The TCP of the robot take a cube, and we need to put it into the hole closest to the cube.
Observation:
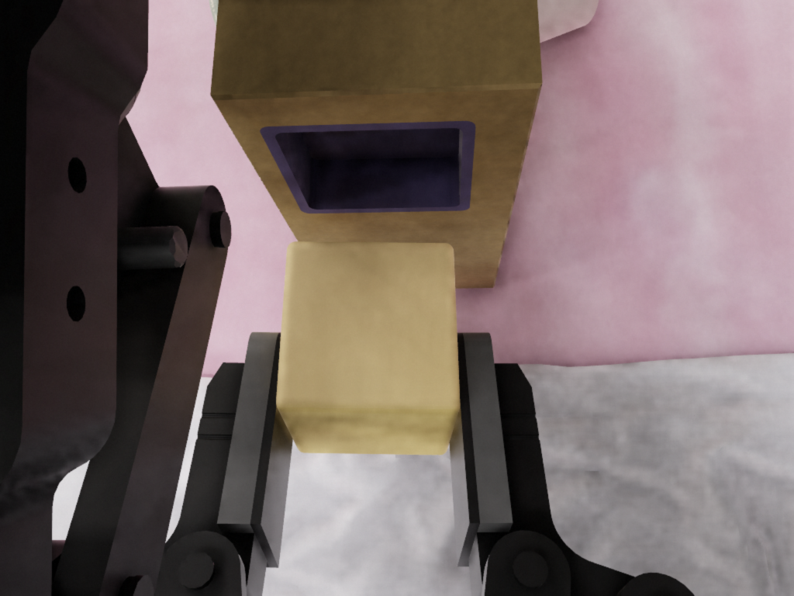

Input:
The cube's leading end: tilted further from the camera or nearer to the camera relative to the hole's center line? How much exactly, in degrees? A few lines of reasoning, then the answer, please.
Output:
If it were straight, the cube would be seen about 73° from end-on
It's seen about 63° from end-on
Its back end leans 73 - 63 = 10° nearer to the camera, so its leading end points further from the camera
Final answer: 10° further

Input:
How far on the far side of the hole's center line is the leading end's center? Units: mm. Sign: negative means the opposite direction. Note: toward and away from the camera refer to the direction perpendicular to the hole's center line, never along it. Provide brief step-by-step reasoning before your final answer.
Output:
Leading end at [372, 278], hole at [377, 174]
Gap along the axis ≈ 16.3 mm
Pushed straight in, it lands at [373, 206]
Its miss has a component of 32.2 px further from the camera
Scale that way ≈ 2.07 px/mm
Offset = 32.2 / 2.07 = 15.6 mm
Final answer: 15.6

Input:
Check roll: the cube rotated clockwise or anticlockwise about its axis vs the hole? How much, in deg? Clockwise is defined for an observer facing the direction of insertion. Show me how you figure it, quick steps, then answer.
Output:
Across its leading end, its midline runs from [296, 278] to [447, 279]
Matched to the hole, that would run from [297, 281] to [448, 276]
So it's rolled about 5° clockwise
Final answer: 5° clockwise
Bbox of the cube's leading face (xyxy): [286, 238, 454, 311]
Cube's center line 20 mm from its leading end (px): [370, 369]
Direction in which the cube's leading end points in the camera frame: [0.00, -0.90, 0.44]
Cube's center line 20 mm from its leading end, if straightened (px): [371, 374]
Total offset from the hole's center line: 15.5 mm
